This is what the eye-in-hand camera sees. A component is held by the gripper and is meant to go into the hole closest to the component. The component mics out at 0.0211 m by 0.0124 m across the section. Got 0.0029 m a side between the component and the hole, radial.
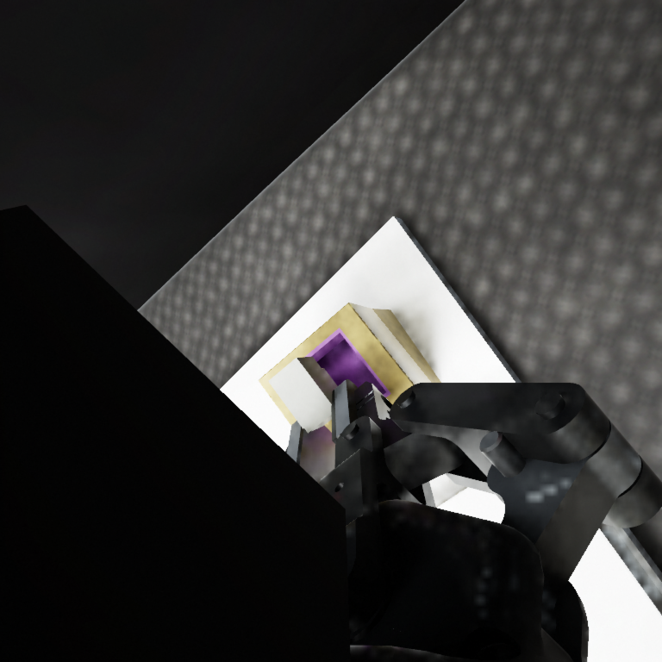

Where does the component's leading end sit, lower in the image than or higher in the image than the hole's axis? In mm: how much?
Lower, 2.6 mm

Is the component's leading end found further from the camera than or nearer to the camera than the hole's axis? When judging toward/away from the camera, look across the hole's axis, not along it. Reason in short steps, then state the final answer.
Leading end at [326, 388], hole at [343, 377]
Gap along the axis ≈ 0.7 mm
Pushed straight in, it lands at [326, 388]
Its miss has a component of 18.8 px further from the camera
Scale that way ≈ 2.68 px/mm
Offset = 18.8 / 2.68 = 7.0 mm
Answer: Further
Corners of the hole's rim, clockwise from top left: [302, 364], [339, 332], [386, 392], [347, 423]
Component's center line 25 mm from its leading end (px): [302, 395]
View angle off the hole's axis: 16°
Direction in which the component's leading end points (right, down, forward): [0.29, 0.01, 0.96]
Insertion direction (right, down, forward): [0.29, 0.02, 0.96]
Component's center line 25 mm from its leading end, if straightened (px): [302, 394]
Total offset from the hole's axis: 7.5 mm
